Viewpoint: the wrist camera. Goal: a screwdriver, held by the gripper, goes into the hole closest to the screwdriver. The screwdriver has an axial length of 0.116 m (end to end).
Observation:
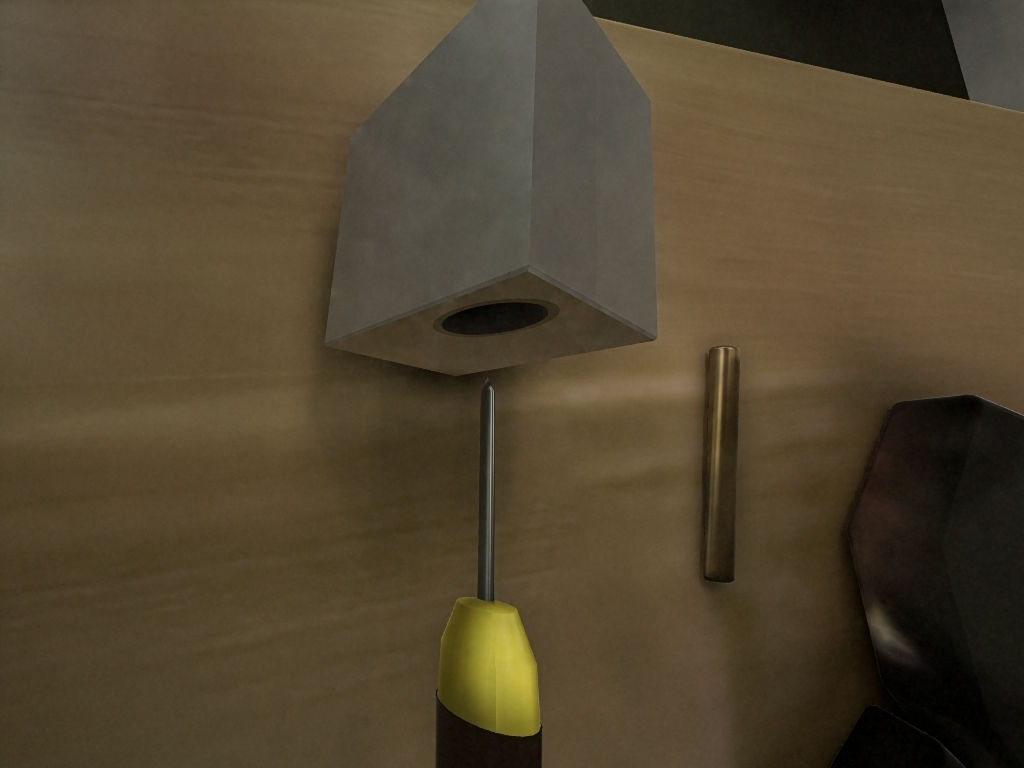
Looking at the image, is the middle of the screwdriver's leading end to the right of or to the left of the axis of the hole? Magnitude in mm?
0 mm
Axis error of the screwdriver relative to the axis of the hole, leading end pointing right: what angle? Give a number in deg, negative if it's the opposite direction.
-2.2
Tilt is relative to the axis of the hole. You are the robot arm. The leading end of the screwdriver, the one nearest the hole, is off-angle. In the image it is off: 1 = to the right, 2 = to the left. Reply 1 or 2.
2
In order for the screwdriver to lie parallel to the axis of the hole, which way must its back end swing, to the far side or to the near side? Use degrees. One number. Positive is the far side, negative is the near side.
9.8
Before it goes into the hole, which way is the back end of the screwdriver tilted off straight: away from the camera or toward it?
The back end is tilted 9.8° toward the camera.
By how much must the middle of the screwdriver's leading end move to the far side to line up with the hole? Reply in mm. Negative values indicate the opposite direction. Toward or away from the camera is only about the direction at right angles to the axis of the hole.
2
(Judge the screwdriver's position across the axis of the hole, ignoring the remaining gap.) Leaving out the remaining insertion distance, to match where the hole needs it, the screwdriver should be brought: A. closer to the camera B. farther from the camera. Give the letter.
B
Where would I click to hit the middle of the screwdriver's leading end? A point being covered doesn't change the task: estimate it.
(487, 376)
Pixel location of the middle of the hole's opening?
(491, 320)
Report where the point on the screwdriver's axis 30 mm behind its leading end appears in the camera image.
(485, 629)
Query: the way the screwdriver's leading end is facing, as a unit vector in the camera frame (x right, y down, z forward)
[-0.01, -0.94, 0.35]
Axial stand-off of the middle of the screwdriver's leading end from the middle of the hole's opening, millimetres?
9 mm
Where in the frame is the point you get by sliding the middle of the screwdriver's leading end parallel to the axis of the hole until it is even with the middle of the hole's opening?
(490, 314)
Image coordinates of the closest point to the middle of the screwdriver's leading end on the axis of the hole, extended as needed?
(489, 380)
